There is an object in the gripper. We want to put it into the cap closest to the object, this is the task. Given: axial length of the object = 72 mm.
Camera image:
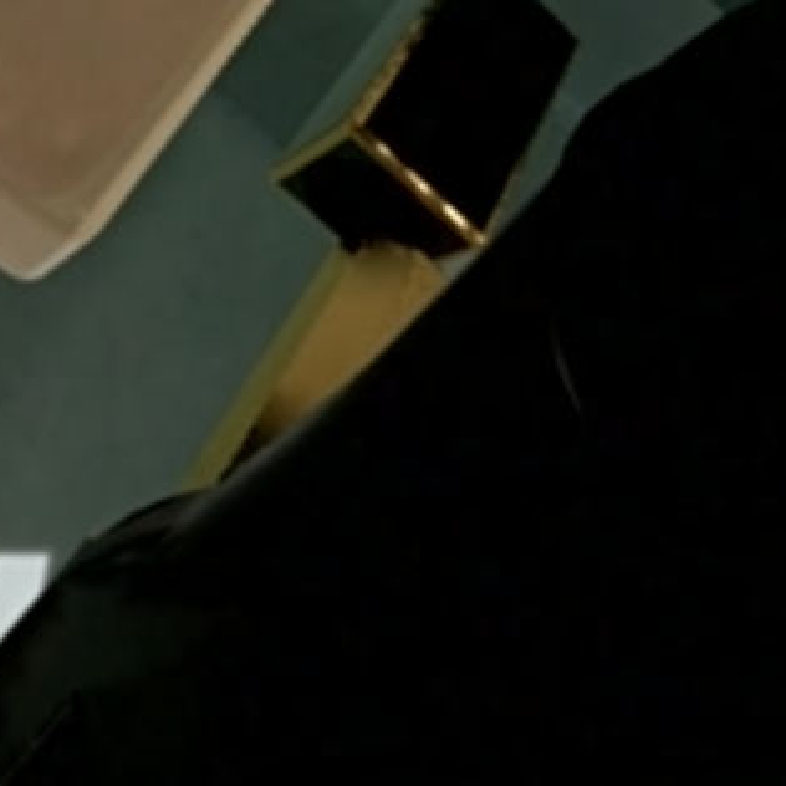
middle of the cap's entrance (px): [369, 212]
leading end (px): [397, 282]
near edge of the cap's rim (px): [388, 175]
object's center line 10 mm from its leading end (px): [357, 352]
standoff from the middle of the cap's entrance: 4.3 mm
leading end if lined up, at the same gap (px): [352, 240]

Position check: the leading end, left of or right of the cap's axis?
right

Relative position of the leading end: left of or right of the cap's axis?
right

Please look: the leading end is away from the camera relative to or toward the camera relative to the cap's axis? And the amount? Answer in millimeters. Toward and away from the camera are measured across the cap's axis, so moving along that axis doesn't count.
away, 3.1 mm

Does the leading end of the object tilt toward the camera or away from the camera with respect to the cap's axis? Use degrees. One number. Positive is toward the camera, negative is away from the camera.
-2

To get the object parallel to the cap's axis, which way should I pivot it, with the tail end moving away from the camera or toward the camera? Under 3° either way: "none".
none
